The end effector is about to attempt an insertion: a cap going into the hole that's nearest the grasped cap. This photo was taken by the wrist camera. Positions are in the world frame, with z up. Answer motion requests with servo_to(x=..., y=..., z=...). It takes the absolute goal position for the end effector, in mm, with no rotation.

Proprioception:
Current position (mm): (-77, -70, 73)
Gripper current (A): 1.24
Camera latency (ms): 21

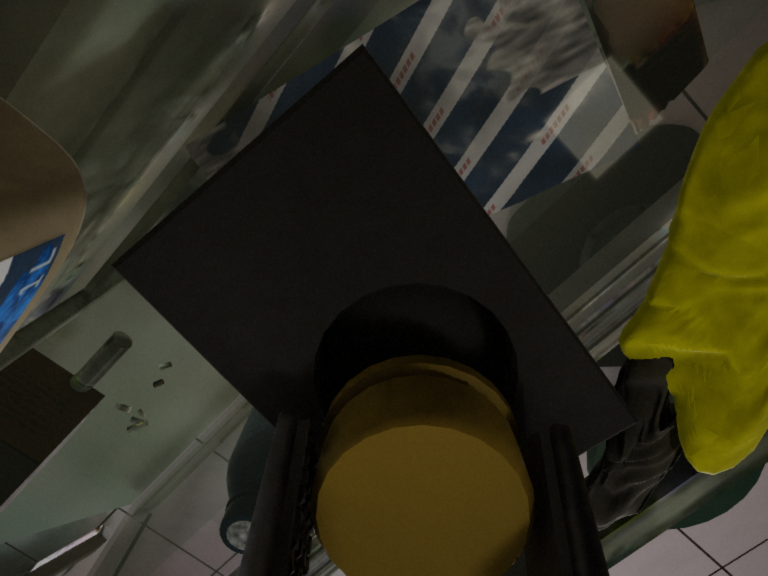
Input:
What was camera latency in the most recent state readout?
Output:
21 ms

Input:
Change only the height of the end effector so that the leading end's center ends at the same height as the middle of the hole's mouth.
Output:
servo_to(x=-77, y=-70, z=68)
